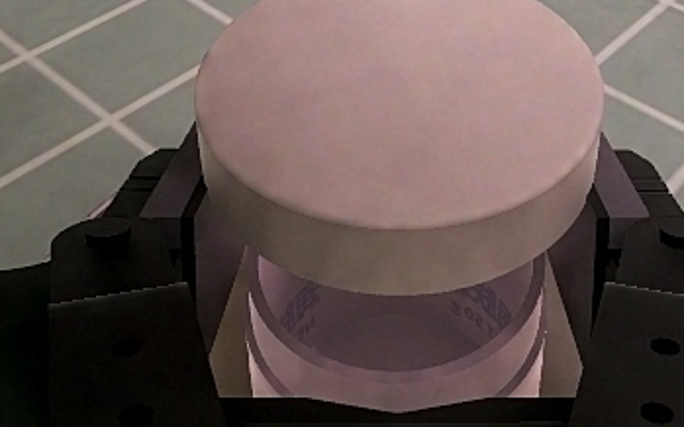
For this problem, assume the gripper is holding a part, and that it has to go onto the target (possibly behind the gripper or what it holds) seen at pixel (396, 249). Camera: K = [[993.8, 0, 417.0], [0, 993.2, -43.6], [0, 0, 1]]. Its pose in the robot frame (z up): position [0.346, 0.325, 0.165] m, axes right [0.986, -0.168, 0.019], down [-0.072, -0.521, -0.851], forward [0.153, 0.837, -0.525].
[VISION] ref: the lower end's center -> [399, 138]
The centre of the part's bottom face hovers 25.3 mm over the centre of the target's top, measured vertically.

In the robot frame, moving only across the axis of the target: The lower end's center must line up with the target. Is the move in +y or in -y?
+y
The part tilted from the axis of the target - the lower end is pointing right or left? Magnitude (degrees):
0 degrees
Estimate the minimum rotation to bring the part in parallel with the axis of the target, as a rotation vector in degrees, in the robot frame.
[0, 0, 0]
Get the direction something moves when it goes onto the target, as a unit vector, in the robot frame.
[0.00, 0.00, -1.00]
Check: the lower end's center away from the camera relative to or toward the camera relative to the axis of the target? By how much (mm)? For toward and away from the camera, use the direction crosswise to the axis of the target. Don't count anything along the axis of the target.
toward, 3.2 mm
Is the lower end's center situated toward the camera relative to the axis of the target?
yes
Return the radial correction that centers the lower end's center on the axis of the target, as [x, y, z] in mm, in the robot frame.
[0.2, 3.2, 0.0]
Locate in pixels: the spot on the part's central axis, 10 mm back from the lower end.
[400, 80]
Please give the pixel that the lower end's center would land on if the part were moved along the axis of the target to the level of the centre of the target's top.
[397, 266]
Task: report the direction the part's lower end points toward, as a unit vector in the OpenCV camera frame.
[-0.02, 0.85, 0.52]
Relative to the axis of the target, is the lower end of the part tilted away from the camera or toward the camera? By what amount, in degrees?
0 degrees
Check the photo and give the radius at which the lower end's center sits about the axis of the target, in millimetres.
3.2 mm
